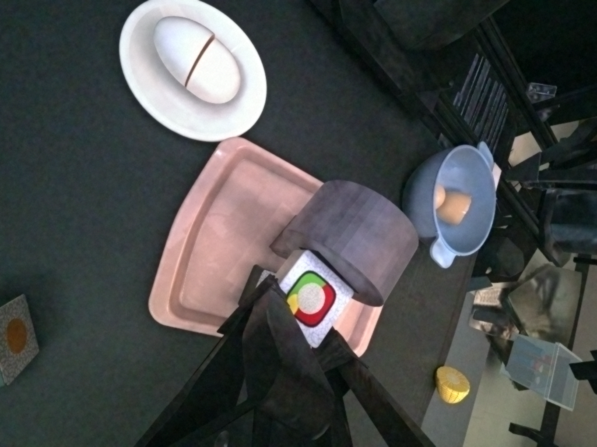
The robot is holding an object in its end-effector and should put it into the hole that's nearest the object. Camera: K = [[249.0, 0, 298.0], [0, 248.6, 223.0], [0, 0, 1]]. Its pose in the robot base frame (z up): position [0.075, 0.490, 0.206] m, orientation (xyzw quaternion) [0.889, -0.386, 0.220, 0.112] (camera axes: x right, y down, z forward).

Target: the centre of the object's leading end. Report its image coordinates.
[324, 269]

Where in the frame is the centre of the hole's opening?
[328, 269]

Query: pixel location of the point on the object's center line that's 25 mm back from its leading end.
[298, 304]

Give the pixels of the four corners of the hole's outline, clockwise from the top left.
[298, 246], [318, 251], [359, 293], [336, 284]

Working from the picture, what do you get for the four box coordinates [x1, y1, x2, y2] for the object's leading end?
[295, 248, 355, 291]

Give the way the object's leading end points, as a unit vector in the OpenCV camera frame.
[0.61, -0.74, 0.29]

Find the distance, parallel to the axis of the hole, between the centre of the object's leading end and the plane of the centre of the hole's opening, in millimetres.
1.1 mm

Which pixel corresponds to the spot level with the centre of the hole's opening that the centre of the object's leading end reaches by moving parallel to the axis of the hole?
[325, 267]

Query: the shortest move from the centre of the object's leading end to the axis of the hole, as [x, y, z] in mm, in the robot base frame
[0.0, -1.8, 1.3]

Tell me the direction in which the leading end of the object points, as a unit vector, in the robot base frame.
[1.00, 0.01, 0.01]

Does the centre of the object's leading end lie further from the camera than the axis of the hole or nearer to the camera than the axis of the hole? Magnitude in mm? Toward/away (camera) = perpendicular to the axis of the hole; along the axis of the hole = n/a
Unclear from this view: probably between 9.0 mm nearer and 2.0 mm further. I'd look again from closer, or from another side.

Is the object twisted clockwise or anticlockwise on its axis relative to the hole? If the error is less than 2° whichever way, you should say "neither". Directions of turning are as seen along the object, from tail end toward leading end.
anticlockwise

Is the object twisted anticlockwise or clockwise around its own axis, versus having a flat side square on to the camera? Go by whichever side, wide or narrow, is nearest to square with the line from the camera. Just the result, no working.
clockwise

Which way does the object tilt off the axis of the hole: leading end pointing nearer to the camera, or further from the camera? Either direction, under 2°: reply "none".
none

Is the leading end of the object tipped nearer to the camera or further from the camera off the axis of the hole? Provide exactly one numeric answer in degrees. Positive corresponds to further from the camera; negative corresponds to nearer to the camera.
-1
